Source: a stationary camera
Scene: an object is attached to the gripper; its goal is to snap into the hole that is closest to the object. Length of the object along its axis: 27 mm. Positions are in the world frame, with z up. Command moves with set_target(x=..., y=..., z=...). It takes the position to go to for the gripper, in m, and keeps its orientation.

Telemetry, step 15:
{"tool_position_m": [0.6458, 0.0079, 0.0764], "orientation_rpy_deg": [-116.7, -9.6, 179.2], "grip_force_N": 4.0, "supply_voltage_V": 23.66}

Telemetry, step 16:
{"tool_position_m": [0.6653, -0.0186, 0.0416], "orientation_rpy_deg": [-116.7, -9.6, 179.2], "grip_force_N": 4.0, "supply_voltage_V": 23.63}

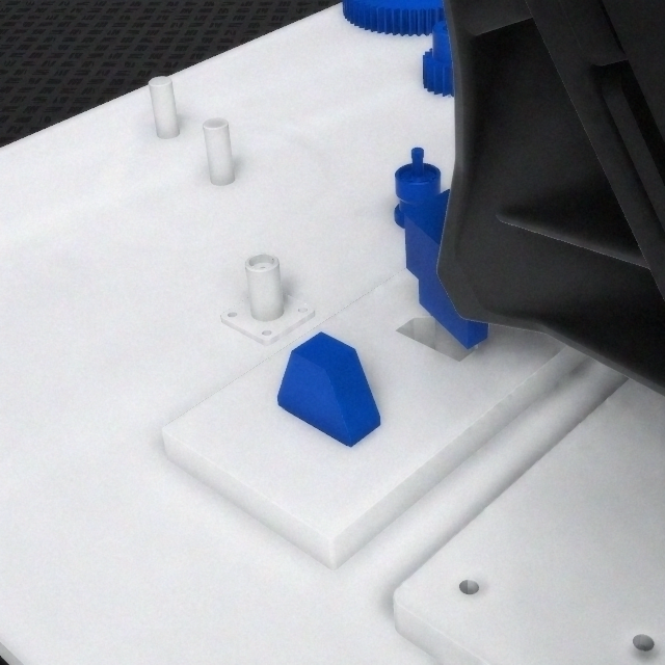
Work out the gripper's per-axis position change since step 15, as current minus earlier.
[0.0195, -0.0265, -0.0348]
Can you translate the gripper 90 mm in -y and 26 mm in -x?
set_target(x=0.6393, y=-0.1086, z=0.0416)
